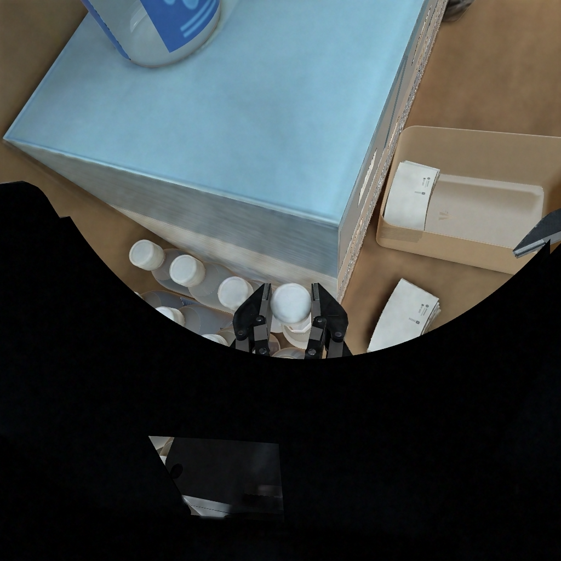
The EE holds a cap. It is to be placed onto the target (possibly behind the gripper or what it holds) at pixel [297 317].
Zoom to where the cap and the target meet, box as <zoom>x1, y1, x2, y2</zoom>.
<zoom>230, 250, 330, 350</zoom>
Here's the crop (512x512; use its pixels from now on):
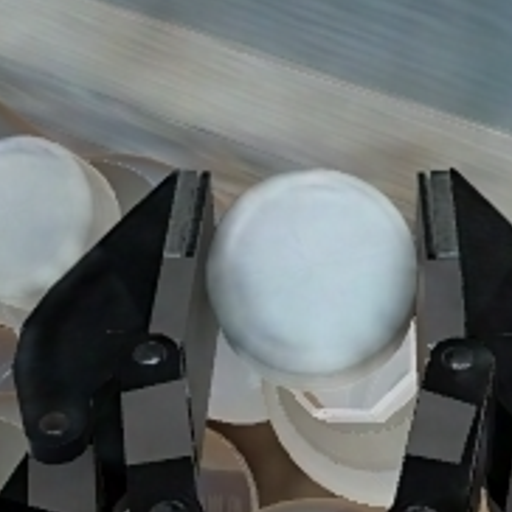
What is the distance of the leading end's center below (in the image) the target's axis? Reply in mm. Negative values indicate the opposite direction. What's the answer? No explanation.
-6.2
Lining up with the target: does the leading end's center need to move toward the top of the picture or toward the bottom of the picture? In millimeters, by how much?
down, 6.2 mm
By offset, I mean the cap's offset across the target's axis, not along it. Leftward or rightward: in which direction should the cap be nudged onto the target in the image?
Rightward
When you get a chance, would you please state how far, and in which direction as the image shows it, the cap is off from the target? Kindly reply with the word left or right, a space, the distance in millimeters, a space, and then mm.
left 1.8 mm
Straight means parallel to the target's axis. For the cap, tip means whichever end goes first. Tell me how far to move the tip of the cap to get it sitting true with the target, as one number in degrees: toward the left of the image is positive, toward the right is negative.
-8°
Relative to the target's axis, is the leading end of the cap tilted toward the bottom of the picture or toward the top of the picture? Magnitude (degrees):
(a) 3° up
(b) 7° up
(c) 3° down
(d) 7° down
c
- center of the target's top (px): [344, 343]
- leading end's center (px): [314, 291]
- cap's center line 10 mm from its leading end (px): [312, 277]
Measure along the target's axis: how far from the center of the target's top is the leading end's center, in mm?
Unclear when looking along the axis: about 7 to 30 mm. A side view would help.
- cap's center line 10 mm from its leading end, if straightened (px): [303, 281]
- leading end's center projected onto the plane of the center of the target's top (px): [334, 308]
